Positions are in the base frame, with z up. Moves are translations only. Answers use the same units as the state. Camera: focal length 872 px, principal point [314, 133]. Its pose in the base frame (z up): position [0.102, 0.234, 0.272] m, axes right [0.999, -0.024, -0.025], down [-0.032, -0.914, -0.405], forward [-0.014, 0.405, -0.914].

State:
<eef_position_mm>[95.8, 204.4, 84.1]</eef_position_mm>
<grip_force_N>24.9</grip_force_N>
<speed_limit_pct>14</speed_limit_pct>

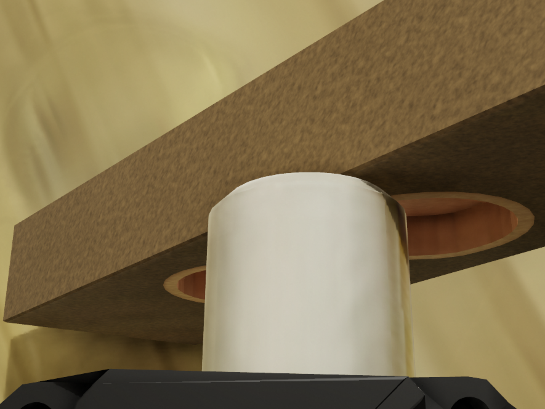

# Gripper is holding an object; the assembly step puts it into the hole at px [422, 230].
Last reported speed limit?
14%
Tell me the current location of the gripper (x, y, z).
[95.8, 204.4, 84.1]
